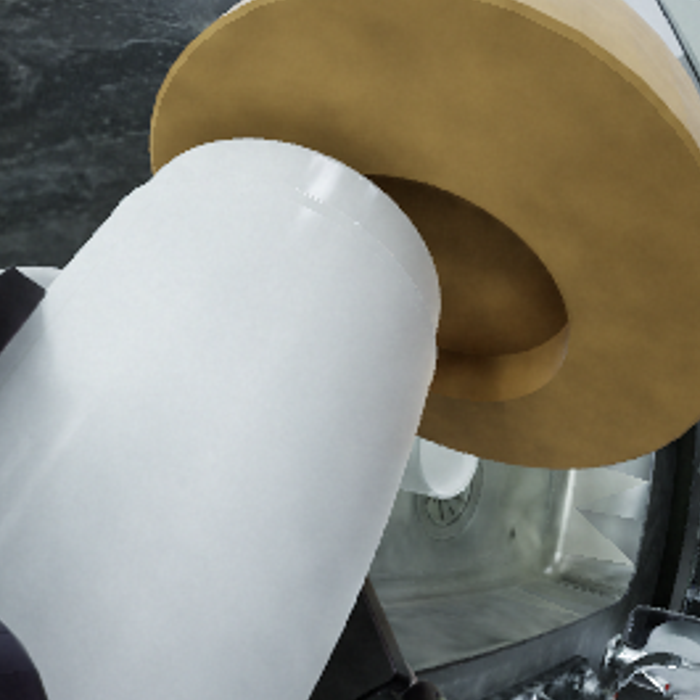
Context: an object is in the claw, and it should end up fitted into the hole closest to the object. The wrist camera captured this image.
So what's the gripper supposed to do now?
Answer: Tilt the object's rear end 6° left and 10° to the far side, pivoting on its leading end. Shift the object 28 mm right. Then slide it straight in.
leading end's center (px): [284, 273]
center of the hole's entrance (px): [413, 307]
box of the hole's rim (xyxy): [275, 175, 568, 401]
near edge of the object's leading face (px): [323, 149]
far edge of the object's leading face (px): [257, 351]
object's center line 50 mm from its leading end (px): [172, 477]
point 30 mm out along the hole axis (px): [356, 422]
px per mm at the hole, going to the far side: 2.6
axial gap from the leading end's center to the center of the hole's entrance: 9 mm
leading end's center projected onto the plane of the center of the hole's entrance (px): [303, 243]
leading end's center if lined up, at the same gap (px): [398, 340]
